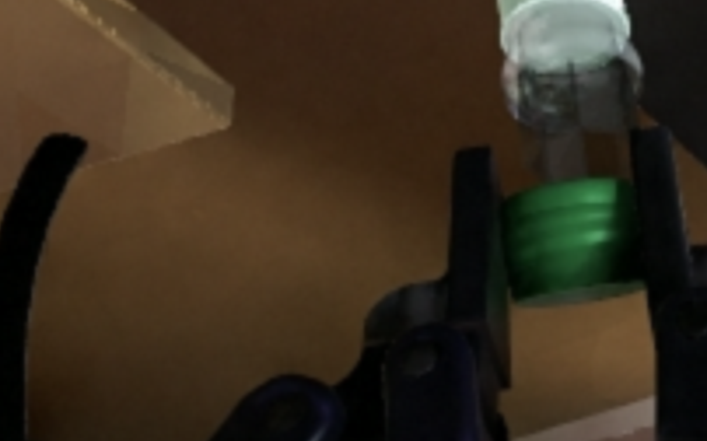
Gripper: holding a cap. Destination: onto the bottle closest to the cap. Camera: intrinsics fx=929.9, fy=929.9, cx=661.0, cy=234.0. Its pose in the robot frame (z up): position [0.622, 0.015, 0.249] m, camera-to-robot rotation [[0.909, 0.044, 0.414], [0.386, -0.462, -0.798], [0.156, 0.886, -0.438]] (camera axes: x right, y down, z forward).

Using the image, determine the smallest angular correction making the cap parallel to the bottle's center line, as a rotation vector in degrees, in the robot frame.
[-15, -6, 0]
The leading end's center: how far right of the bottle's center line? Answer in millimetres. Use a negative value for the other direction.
-3.0
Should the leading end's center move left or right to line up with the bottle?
right
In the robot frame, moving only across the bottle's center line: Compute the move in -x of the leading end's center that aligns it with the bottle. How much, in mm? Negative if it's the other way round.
-2.8
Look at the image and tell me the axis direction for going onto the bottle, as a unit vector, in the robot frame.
[0.00, 0.00, -1.00]
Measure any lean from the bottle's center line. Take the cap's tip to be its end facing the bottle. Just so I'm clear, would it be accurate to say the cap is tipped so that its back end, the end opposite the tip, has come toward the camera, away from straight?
No
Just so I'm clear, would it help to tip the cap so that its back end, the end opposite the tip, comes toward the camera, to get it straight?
Yes
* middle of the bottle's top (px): [583, 158]
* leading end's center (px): [571, 195]
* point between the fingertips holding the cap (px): [573, 174]
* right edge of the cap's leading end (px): [645, 185]
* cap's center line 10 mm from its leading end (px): [579, 252]
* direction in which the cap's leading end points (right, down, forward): [-0.15, -0.98, 0.16]
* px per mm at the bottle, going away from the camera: 3.0
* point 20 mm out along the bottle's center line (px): [598, 261]
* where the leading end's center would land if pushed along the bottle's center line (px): [566, 161]
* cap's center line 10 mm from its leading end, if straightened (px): [578, 247]
